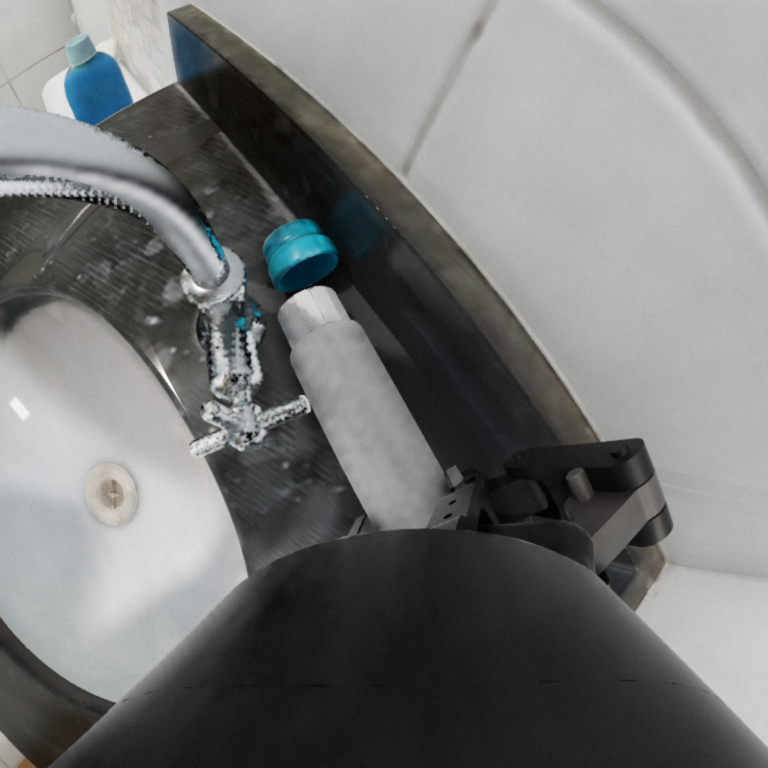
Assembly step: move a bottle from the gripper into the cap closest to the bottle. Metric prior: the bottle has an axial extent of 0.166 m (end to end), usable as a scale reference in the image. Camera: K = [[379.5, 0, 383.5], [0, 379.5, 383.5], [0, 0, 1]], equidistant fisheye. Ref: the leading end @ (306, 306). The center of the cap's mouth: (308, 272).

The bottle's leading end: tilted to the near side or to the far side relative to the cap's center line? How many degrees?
Far side, 12 degrees
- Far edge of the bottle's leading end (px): (314, 319)
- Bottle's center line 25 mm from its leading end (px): (326, 344)
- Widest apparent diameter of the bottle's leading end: 62 px
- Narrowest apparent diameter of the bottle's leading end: 31 px
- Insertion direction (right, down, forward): [-0.48, -0.88, 0.05]
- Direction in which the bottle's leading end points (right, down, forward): [-0.47, -0.85, 0.25]
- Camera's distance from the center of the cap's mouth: 20.9 cm
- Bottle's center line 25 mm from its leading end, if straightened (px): (327, 347)
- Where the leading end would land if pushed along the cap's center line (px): (293, 280)
